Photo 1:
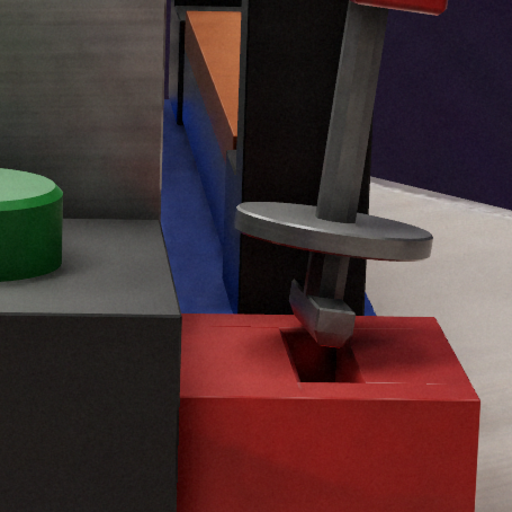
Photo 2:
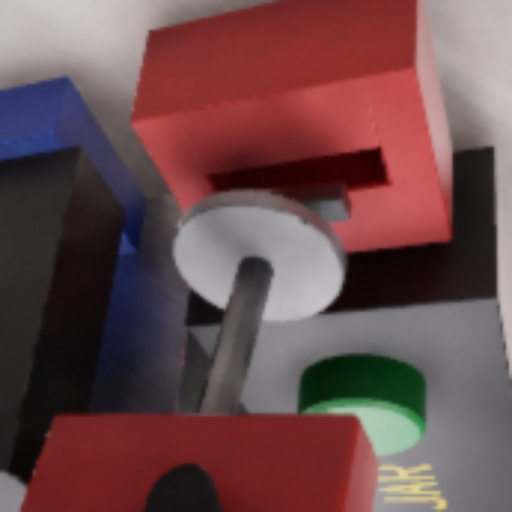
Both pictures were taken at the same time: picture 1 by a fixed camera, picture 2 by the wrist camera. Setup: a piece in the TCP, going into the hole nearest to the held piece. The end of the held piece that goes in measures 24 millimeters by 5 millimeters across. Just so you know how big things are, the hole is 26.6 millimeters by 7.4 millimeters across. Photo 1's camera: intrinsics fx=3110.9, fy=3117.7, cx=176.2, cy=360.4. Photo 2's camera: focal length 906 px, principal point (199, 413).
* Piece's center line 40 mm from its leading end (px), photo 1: (364, 29)
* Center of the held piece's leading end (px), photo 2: (276, 194)
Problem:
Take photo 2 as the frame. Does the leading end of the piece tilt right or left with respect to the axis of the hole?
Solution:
Right
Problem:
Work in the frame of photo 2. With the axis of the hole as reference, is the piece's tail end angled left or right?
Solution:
Left
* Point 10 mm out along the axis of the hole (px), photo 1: (323, 279)
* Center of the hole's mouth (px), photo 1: (320, 354)
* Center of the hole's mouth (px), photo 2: (297, 180)
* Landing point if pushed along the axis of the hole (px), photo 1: (316, 347)
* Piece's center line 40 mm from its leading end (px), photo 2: (217, 409)
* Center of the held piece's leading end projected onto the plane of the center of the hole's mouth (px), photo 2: (277, 184)
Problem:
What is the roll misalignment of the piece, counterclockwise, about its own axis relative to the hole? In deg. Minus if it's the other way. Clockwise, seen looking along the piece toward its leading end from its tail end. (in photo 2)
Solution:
2
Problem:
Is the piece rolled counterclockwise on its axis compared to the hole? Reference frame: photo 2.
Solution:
Yes
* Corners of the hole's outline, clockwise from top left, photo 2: (209, 176), (379, 149), (389, 183), (225, 207)
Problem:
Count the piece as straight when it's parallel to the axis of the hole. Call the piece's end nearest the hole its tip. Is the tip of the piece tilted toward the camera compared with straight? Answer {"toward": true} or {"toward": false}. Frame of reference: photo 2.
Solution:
{"toward": false}
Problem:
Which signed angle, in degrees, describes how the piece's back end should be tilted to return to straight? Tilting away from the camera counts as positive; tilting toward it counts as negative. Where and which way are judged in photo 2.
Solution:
+5°
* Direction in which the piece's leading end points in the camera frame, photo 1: [-0.15, 0.98, 0.17]
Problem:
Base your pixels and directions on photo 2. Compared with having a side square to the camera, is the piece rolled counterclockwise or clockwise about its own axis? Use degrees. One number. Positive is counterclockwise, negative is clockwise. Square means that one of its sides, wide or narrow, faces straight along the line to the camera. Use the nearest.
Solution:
29
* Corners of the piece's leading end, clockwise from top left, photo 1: (288, 315), (321, 319), (348, 350), (313, 346)
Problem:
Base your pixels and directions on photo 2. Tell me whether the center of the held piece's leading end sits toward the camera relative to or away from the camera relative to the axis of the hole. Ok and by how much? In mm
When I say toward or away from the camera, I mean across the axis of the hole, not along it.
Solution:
Away, 1 mm
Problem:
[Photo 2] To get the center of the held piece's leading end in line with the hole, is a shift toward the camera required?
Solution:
Yes
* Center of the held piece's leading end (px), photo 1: (317, 332)
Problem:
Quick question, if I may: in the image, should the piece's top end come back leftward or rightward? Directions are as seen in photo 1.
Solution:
It should come back 6° leftward.
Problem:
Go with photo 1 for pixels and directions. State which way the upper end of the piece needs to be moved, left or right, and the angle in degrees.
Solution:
Left, 6 degrees
